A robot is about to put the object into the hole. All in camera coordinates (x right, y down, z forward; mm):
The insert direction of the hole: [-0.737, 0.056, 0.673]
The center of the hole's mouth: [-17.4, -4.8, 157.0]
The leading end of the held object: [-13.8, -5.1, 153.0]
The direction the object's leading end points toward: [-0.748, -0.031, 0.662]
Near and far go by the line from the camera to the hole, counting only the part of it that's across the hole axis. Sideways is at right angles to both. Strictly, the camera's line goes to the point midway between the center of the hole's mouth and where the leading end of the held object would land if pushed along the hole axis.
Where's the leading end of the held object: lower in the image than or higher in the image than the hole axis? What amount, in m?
0.0001 m higher

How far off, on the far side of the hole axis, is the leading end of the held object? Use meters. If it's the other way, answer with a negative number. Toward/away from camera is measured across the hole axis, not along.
-0.0005

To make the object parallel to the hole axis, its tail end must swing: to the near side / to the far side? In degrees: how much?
0.3° to the near side

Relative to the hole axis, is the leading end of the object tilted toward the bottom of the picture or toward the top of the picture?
up
